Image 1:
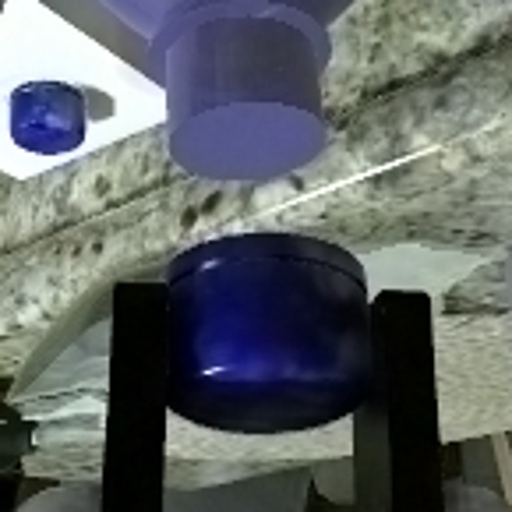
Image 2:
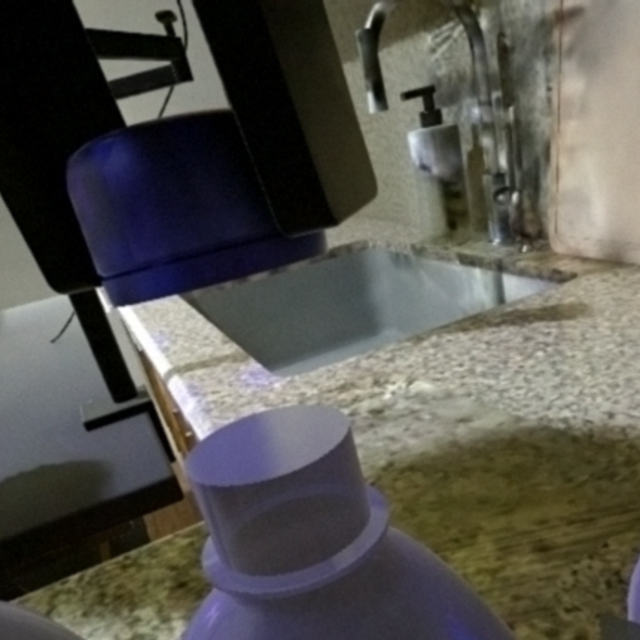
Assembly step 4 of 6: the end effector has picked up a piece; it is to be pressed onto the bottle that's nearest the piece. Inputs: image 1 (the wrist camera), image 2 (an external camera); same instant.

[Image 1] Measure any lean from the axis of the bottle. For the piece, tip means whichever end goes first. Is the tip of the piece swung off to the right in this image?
Yes.
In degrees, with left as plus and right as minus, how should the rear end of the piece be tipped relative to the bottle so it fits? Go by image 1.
-4°
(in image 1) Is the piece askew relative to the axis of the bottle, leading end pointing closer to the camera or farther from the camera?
farther
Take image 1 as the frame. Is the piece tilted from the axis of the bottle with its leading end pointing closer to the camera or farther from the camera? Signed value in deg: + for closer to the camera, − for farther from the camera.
-7
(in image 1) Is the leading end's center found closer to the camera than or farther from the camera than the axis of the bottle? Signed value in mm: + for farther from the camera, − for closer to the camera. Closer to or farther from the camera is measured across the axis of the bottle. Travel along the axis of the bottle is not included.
-2.4
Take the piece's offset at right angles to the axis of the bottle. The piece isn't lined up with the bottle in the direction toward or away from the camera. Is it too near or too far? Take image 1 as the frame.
Too near
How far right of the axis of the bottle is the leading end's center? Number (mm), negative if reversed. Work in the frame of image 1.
0.4
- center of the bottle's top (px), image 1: [247, 145]
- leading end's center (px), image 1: [263, 283]
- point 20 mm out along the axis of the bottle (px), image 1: [258, 258]
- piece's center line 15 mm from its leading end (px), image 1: [265, 378]
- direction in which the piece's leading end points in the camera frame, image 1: [-0.03, -0.85, 0.52]
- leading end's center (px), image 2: [224, 277]
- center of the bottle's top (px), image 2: [267, 440]
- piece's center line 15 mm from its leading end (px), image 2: [187, 166]
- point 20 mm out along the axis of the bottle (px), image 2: [227, 317]
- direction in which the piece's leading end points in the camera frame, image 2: [0.23, 0.92, 0.32]
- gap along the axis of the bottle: 25.1 mm
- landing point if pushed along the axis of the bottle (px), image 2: [273, 432]
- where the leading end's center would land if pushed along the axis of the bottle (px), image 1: [249, 137]
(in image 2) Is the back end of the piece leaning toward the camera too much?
No
